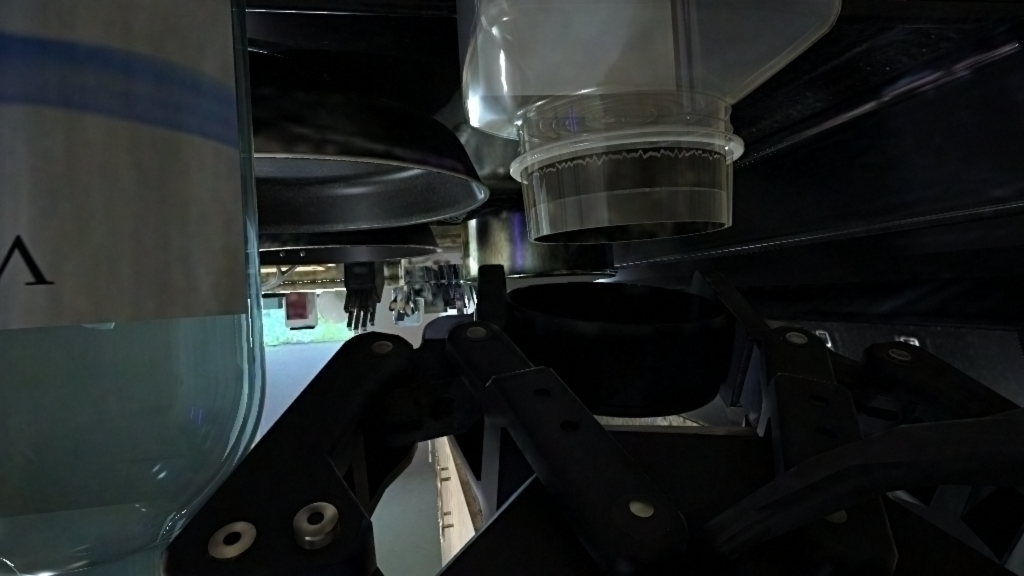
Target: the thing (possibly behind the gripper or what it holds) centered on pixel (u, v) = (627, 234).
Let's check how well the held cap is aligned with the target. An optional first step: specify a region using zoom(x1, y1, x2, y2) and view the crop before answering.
zoom(350, 130, 790, 570)
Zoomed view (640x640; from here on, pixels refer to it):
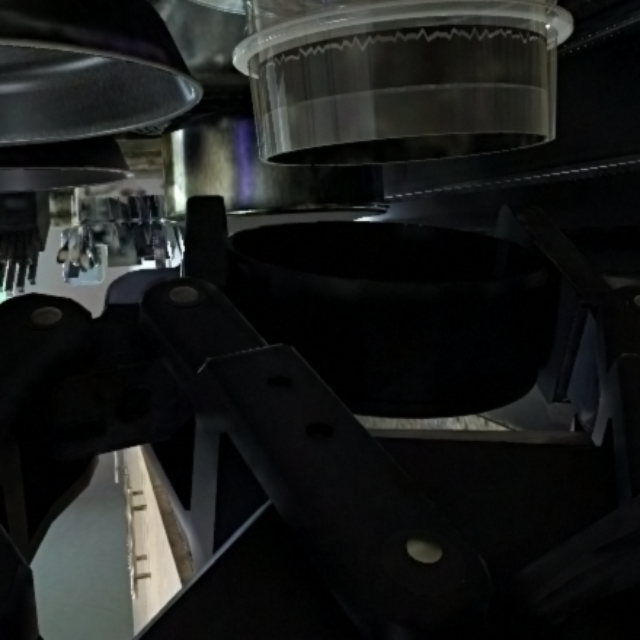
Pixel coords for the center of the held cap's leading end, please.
[381, 246]
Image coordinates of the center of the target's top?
[403, 151]
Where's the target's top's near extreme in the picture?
[405, 135]
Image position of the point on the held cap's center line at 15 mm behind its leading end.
[375, 330]
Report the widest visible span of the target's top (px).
296
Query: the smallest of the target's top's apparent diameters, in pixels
26
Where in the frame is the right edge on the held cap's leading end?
[546, 257]
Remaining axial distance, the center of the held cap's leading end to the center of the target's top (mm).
16.0 mm
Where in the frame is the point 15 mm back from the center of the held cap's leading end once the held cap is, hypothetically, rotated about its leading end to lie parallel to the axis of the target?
[386, 333]
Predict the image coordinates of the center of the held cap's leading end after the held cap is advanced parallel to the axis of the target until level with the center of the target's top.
[375, 154]
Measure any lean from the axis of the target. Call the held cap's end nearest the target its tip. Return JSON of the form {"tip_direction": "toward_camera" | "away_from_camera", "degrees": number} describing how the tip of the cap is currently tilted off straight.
{"tip_direction": "toward_camera", "degrees": 9.7}
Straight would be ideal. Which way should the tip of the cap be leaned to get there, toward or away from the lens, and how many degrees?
Away from the lens, 9.7°
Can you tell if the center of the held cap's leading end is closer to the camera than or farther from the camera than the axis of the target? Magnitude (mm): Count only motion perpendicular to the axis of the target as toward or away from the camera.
Hard to tell from this view: somewhere between 3.0 mm closer and 9.0 mm farther. A closer look or another angle would help.
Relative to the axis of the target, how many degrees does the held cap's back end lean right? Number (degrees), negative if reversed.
-7.0
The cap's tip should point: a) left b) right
a
